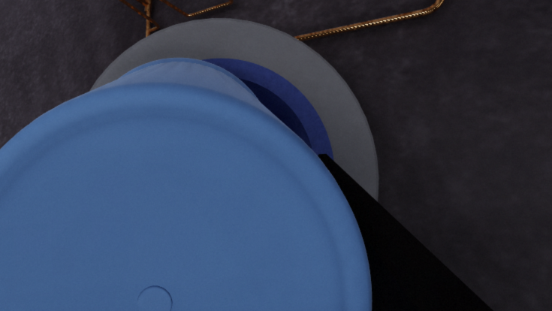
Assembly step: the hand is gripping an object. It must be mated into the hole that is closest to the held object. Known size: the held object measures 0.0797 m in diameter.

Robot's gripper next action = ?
Tilt the object's tail end 11° toward the top of the picture, pivoting on its leading end. Move the object 20 mm to the right and 6 mm toward the bottom of the picture. Then guide it straight in.
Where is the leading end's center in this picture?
[178, 153]
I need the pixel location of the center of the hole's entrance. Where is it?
[223, 166]
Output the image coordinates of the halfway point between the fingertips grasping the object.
[167, 184]
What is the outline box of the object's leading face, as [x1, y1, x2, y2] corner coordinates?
[84, 58, 273, 247]
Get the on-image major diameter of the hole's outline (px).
189 px
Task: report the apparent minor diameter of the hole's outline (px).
183 px
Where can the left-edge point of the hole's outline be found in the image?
[130, 166]
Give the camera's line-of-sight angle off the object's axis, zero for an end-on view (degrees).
10°
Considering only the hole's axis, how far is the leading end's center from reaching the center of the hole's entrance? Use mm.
Hard to tell when looking along the axis: about 0 to 12 mm. A look from the side would settle it.
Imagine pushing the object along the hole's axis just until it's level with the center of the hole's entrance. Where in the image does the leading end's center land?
[178, 153]
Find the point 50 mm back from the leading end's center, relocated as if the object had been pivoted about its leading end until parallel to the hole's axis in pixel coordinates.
[177, 152]
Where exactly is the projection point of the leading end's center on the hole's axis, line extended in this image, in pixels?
[225, 167]
